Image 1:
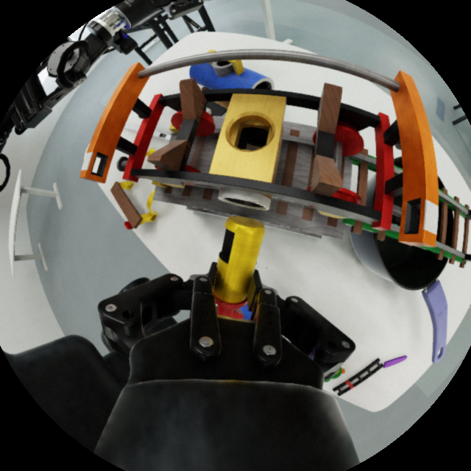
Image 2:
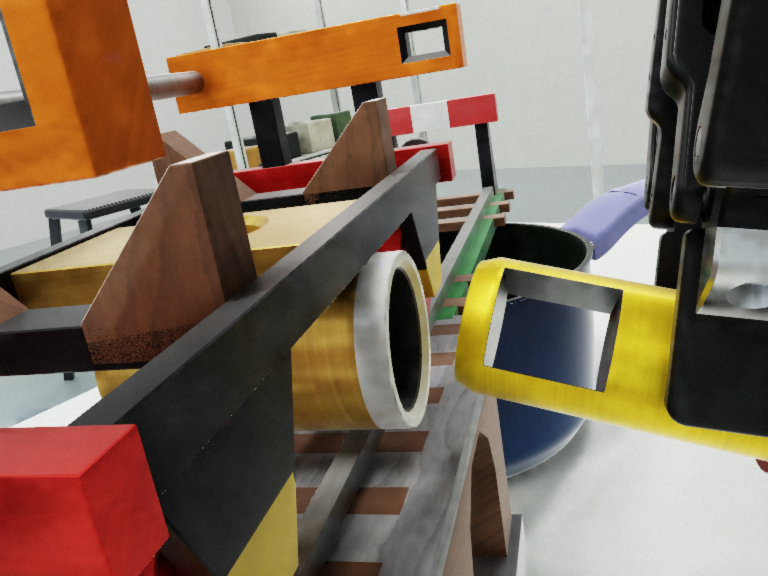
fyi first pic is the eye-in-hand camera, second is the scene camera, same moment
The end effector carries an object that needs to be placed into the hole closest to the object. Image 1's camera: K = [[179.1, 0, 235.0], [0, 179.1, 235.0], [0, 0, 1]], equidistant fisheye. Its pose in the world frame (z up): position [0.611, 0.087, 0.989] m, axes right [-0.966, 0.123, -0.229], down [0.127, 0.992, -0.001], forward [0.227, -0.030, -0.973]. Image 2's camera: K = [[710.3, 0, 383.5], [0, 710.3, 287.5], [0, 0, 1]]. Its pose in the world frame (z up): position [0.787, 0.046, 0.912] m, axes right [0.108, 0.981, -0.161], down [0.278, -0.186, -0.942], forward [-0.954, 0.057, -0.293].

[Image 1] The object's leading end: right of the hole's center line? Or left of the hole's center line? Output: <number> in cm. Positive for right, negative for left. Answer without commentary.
0.55
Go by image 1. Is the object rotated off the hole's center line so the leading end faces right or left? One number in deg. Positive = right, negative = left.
1
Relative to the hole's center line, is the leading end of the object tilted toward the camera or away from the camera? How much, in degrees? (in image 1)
toward, 15°
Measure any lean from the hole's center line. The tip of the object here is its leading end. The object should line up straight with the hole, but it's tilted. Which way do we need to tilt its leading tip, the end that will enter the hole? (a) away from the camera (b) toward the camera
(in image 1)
a
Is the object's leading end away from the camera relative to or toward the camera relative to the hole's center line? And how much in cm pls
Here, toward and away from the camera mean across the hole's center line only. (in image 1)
toward, 0.23 cm
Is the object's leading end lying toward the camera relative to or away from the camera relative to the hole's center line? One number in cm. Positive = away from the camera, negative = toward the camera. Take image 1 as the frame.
-0.23
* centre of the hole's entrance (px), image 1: (243, 203)
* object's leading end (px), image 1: (246, 221)
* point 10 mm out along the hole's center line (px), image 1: (240, 215)
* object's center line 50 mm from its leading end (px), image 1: (233, 276)
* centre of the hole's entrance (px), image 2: (409, 337)
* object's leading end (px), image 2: (468, 320)
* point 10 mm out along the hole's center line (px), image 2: (452, 335)
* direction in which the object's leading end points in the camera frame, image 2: [-0.95, -0.19, 0.24]
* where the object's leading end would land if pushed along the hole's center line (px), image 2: (413, 323)
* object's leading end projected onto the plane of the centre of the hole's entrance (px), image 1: (250, 204)
